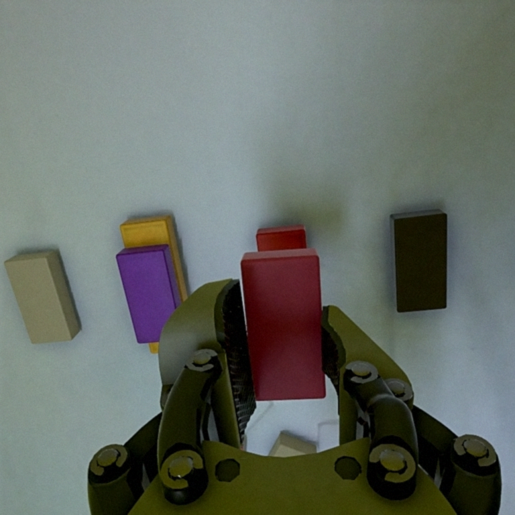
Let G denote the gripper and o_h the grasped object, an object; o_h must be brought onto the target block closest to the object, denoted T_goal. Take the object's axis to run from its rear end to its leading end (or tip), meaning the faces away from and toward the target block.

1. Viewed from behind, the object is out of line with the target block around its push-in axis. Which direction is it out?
Clockwise
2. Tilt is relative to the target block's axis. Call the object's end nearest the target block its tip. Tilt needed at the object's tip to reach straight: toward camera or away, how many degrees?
Toward, 4.8°
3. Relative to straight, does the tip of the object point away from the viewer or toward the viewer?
away
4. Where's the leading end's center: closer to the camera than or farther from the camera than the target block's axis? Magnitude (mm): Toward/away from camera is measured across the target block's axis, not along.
16.7 mm closer
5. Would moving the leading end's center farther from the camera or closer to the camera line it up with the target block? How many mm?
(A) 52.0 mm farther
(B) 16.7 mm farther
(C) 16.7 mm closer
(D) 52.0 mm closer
B
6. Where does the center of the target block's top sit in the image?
[285, 278]
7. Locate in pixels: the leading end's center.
[284, 319]
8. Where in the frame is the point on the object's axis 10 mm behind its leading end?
[284, 329]
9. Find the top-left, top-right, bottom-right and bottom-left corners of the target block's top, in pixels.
[254, 234], [305, 229], [314, 321], [266, 324]
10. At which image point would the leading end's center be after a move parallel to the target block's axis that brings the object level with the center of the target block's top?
[286, 252]
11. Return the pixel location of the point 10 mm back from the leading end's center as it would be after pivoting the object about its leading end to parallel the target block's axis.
[284, 331]
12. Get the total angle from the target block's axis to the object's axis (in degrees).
4.8
